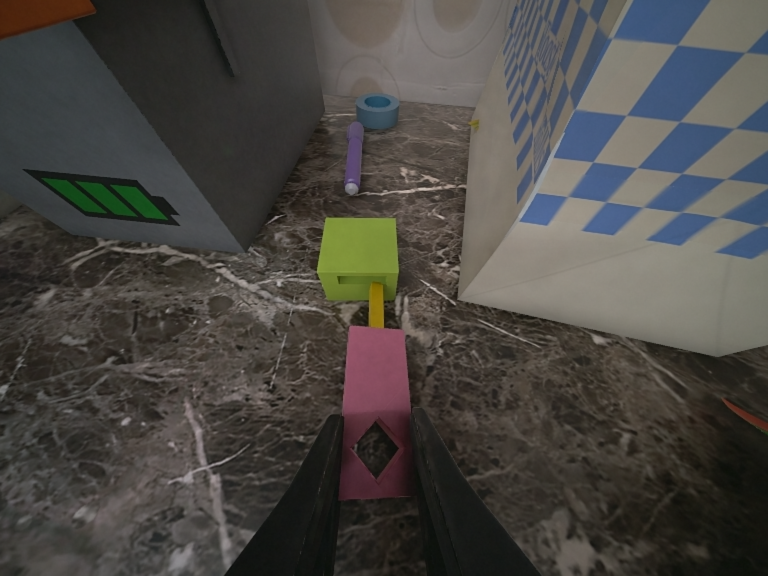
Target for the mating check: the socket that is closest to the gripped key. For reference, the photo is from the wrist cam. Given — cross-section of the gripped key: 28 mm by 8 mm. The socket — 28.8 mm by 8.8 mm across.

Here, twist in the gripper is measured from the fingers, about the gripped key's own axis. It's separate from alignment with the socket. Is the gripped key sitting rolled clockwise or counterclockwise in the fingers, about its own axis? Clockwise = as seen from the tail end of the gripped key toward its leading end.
clockwise

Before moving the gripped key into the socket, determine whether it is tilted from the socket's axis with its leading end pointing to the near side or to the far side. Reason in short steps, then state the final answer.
If it were straight, the gripped key would be seen about 57° from end-on
It's seen about 52° from end-on
Its tail end leans 57 - 52 = 5° to the near side, so its leading end points to the far side
Final answer: far side

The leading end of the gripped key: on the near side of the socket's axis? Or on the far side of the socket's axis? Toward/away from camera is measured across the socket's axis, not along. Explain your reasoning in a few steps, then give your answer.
Leading end at [376, 283], socket at [362, 280]
Gap along the axis ≈ 0.8 mm
Pushed straight in, it lands at [376, 282]
Its miss has a component of 2.1 px to the far side
Scale that way ≈ 0.92 px/mm
Offset = 2.1 / 0.92 = 2.3 mm
Final answer: far side

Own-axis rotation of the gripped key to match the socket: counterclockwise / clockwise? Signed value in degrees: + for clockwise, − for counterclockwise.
-11

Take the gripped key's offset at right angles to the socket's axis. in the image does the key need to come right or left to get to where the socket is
left

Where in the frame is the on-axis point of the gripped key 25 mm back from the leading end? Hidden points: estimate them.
[376, 320]

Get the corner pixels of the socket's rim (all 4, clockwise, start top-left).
[336, 276], [387, 276], [386, 284], [338, 284]

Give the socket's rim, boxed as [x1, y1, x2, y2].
[336, 276, 387, 284]

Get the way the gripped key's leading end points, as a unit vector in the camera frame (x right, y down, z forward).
[-0.02, -0.80, 0.61]
